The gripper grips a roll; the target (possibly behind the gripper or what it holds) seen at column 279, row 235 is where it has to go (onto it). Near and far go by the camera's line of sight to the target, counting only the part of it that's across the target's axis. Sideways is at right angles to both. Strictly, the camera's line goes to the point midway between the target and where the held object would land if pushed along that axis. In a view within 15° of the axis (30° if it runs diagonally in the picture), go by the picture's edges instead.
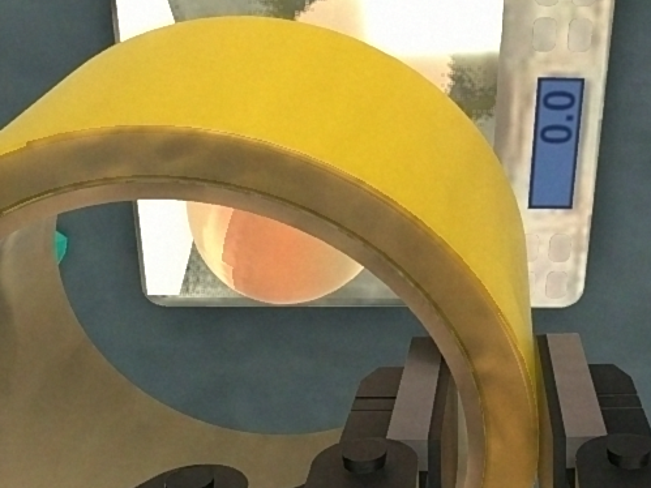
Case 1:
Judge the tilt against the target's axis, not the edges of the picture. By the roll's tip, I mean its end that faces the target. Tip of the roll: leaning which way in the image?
Right

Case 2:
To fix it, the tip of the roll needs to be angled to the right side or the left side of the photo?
It needs to be angled to the left side.

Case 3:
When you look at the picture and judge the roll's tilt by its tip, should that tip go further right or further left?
The tip should go further left.

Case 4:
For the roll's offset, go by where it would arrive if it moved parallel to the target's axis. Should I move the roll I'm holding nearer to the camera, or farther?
I should move it farther.

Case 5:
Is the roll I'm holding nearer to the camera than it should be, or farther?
It's nearer than it should be.

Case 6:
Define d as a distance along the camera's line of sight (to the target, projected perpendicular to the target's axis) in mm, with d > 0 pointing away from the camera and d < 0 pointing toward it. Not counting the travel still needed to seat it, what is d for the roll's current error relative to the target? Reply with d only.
-5.5
